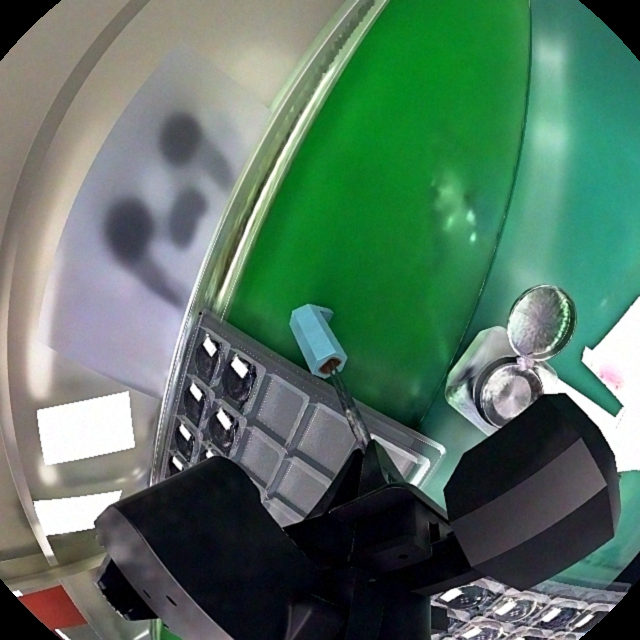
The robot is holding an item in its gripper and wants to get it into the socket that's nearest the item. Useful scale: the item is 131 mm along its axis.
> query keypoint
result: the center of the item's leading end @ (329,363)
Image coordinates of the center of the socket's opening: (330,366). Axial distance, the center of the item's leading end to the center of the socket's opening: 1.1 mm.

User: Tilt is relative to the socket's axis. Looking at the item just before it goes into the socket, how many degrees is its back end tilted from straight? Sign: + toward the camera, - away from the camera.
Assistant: -5°
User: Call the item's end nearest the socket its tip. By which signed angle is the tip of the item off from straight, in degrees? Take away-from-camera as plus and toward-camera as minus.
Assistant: -5°
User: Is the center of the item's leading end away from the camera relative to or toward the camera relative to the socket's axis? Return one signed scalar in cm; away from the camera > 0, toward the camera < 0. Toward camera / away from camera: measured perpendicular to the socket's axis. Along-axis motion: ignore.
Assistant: -0.4
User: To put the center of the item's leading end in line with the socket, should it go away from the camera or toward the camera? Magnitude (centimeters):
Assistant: 0.4 cm away
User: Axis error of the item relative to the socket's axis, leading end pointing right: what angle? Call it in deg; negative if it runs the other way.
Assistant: +3
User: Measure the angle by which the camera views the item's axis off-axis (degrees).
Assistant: 59
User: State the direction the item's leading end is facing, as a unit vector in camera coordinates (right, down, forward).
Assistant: [-0.33, -0.69, 0.65]
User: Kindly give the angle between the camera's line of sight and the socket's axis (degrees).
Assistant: 54
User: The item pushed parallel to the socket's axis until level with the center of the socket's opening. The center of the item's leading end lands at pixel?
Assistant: (329,362)
